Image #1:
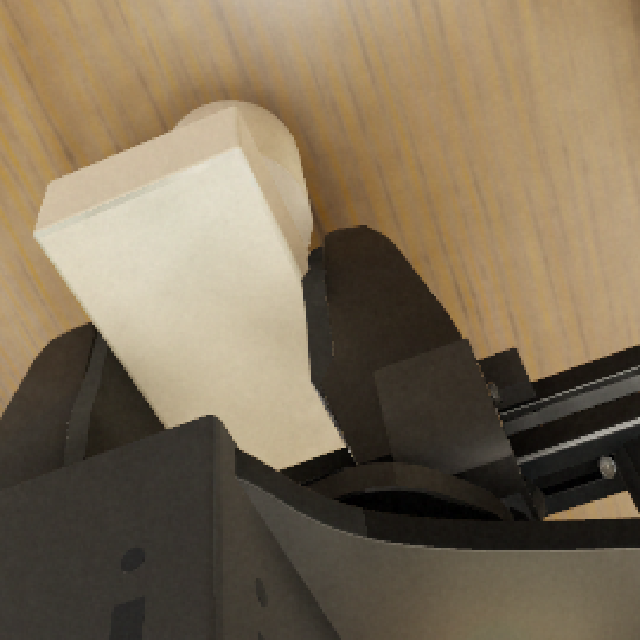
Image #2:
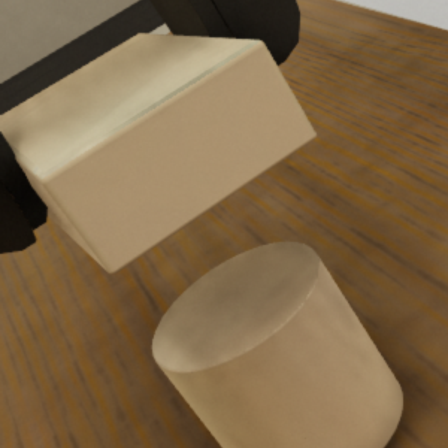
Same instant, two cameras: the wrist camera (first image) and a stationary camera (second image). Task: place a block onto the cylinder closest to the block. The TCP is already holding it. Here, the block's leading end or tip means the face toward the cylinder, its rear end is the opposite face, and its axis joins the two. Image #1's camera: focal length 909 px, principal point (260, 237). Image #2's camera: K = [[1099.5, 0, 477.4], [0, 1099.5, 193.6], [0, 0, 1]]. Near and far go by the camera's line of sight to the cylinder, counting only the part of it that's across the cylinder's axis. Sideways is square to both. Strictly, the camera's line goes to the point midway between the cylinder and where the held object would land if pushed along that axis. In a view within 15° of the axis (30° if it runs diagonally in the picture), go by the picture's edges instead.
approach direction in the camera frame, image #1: [-0.03, -0.44, 0.90]
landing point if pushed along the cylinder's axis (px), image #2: (239, 294)
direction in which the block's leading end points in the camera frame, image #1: [-0.05, -0.52, 0.85]
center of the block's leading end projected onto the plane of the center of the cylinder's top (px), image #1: (228, 235)
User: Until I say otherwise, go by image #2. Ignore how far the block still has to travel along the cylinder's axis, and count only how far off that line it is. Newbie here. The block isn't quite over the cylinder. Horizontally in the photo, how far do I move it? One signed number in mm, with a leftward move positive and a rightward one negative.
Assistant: +1.3 mm
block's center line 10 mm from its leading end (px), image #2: (118, 115)
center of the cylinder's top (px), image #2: (234, 301)
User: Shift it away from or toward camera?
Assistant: Toward
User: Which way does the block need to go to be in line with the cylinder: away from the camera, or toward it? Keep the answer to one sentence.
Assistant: It needs to go toward the camera.
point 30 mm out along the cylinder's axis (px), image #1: (234, 311)
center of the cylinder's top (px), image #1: (233, 227)
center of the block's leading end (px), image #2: (156, 172)
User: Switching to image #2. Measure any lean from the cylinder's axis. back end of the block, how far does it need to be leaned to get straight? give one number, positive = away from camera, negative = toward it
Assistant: -5°
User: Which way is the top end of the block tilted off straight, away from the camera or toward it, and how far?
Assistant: Away from the camera, 5 degrees
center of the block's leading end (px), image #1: (228, 300)
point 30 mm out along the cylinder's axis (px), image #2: (127, 145)
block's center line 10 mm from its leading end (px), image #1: (229, 339)
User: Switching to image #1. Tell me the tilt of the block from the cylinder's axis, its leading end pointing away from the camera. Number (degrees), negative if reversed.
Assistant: -5
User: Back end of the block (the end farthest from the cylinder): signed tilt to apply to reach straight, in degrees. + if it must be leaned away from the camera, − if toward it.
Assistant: -5°
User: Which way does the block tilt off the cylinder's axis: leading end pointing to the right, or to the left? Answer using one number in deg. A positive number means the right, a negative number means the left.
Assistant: -1
